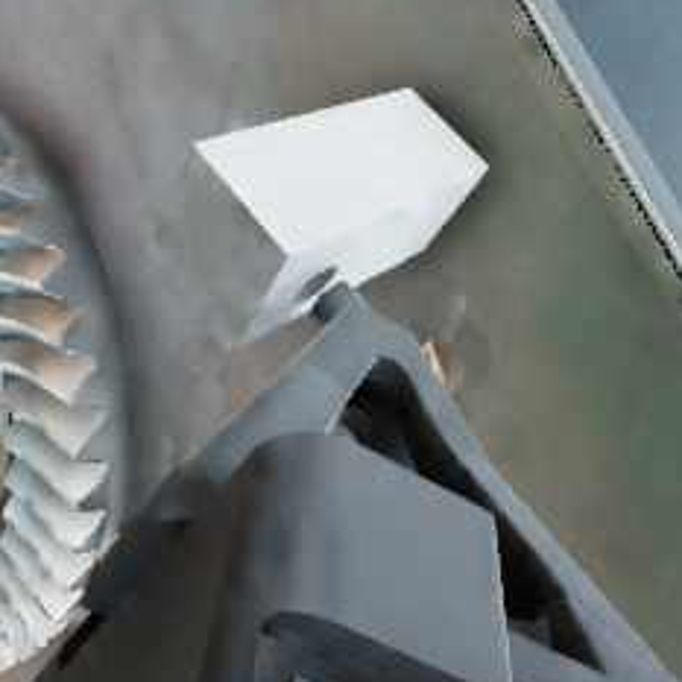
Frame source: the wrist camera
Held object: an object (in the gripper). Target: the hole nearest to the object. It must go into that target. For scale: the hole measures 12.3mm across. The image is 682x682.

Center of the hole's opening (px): [315, 285]
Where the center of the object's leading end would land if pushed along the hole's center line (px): [308, 274]
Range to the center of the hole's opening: 16.0 cm
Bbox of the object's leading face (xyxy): [308, 279, 346, 313]
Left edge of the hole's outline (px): [293, 304]
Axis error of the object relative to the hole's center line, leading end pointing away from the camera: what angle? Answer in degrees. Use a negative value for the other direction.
1
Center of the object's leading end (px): [327, 296]
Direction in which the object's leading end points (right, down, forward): [-0.64, -0.71, 0.30]
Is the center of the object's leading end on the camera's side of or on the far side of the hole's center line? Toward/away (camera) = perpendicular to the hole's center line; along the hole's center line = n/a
Camera's side
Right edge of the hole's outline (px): [337, 266]
